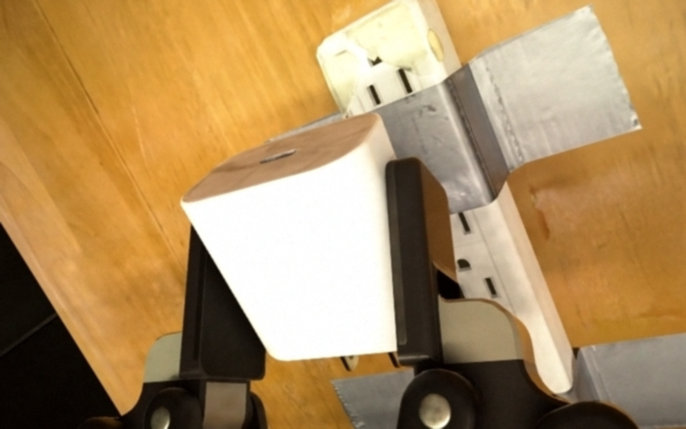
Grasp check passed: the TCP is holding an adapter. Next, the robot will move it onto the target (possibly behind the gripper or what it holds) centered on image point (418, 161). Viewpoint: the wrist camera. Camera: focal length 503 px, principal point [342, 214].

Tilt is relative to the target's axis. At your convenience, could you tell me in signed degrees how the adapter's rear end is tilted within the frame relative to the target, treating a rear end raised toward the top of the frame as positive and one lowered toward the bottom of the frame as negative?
-7.2°
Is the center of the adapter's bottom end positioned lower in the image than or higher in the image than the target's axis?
Higher
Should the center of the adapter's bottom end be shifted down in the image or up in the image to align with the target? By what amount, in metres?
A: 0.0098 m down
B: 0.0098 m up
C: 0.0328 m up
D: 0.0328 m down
A
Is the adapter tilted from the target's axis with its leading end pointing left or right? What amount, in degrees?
Left, 7.4°
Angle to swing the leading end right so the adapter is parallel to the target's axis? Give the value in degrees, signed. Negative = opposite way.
7.4
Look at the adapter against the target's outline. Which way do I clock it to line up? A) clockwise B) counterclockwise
B
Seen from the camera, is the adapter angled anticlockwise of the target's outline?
No
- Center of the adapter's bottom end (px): [337, 209]
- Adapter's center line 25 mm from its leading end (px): [301, 272]
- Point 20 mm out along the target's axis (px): [401, 178]
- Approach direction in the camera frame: [0.40, -0.38, 0.83]
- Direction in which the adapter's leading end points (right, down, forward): [0.28, -0.51, 0.82]
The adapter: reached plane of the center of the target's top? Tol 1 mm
No
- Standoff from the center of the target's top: 0.0726 m
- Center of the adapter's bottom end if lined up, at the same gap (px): [337, 245]
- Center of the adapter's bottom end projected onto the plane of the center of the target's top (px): [419, 135]
